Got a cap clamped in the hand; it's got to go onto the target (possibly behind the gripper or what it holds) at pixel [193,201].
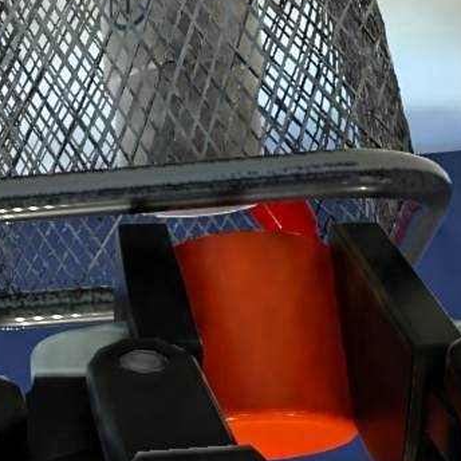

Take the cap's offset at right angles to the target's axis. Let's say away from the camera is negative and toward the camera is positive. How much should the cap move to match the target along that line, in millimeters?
-13.4 mm

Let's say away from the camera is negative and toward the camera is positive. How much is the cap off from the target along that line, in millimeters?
+13.4 mm

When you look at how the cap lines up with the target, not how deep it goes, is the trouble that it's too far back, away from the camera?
No

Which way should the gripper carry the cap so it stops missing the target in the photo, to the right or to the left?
It should carry it to the left.

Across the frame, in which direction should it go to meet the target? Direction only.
left

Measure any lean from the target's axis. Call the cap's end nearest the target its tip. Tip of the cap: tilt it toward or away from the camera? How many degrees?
Toward, 10°

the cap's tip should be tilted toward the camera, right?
yes

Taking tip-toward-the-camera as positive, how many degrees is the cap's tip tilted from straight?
-10 degrees
